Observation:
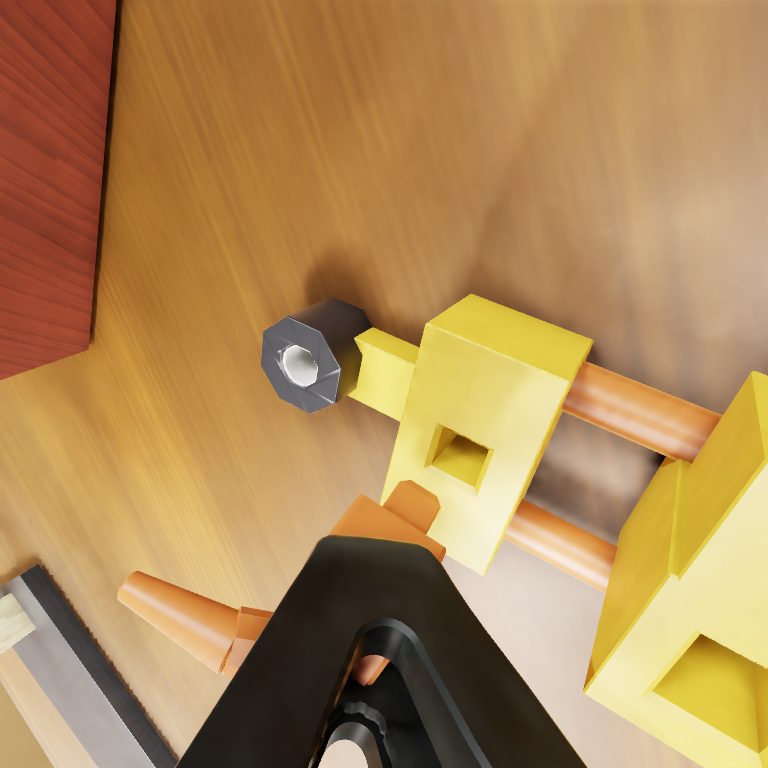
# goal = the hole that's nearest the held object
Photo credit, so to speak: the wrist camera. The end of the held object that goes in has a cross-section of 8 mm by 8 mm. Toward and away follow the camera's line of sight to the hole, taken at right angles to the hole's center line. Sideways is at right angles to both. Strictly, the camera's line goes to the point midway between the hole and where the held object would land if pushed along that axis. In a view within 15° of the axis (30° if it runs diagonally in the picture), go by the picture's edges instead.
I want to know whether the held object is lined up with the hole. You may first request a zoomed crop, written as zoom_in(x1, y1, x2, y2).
zoom_in(310, 390, 510, 590)
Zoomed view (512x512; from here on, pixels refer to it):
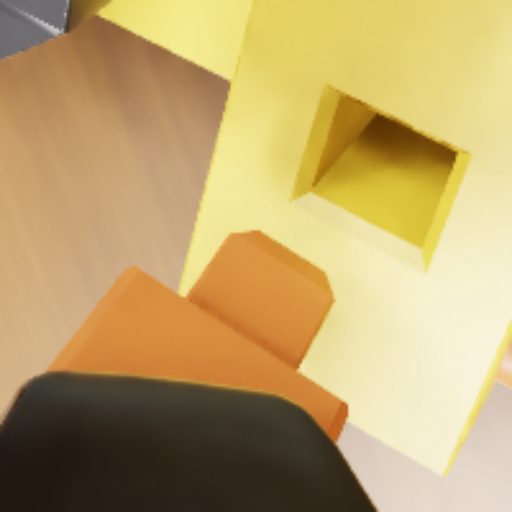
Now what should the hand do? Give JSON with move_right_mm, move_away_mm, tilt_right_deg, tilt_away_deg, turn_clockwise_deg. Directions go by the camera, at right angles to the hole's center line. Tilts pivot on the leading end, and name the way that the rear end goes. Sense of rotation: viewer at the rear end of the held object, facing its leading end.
{"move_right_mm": 1.1, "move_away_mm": -7.1, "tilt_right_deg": -5, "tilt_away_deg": 2, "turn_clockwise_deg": -10}
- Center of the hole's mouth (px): (375, 179)
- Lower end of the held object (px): (277, 276)
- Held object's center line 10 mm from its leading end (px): (219, 370)
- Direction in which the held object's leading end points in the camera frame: [0.41, -0.41, 0.82]
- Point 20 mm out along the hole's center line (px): (239, 353)
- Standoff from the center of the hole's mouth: 6.1 mm
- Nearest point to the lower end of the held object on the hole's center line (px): (339, 225)
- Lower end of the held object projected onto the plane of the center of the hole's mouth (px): (314, 229)
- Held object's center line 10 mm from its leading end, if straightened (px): (205, 364)
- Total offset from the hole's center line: 7.1 mm
